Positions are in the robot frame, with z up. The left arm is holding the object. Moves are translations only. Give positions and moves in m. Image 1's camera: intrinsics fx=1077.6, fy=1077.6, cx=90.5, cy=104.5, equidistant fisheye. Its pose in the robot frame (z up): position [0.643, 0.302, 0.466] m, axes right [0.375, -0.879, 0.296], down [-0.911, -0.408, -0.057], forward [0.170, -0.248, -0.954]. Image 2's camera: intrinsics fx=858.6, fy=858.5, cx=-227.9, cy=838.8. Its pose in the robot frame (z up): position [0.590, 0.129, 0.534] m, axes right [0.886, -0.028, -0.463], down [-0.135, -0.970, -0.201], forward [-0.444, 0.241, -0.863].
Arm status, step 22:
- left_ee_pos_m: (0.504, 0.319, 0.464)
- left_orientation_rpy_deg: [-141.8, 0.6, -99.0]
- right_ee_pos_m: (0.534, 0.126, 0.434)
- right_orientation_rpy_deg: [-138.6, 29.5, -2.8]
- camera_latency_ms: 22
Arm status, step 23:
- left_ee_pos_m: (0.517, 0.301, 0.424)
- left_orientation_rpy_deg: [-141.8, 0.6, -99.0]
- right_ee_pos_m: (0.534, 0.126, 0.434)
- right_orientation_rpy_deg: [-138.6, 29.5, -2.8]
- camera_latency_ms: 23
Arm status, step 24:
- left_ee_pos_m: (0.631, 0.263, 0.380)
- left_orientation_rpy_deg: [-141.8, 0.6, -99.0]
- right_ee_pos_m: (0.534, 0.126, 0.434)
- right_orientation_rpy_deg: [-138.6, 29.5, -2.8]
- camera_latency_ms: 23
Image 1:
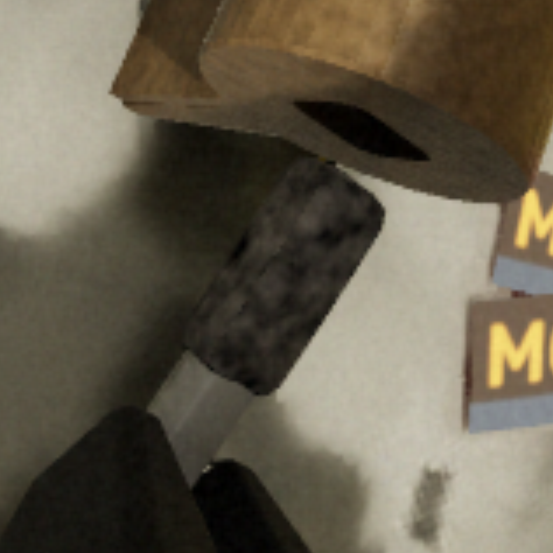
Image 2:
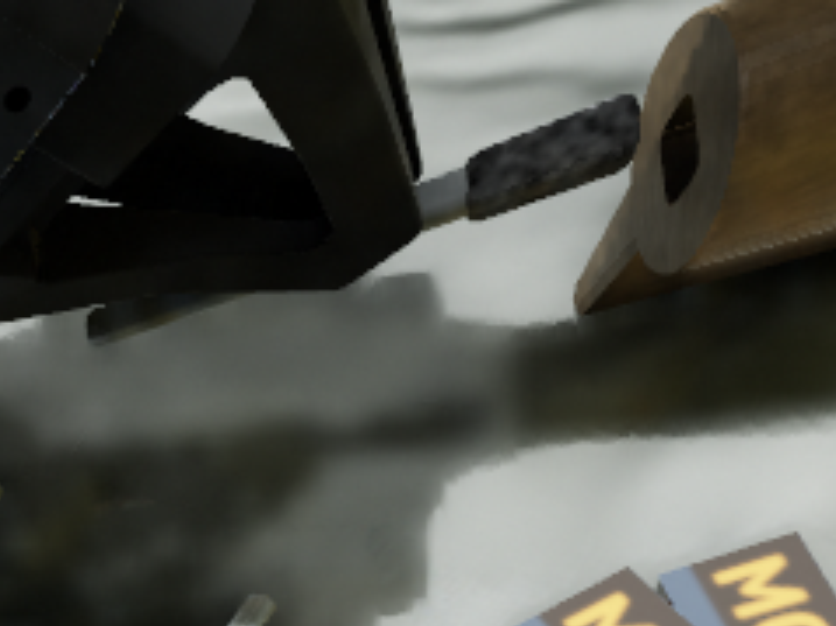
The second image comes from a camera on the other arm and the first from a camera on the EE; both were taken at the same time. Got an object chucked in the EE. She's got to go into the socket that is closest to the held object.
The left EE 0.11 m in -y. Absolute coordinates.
(0.631, 0.153, 0.380)
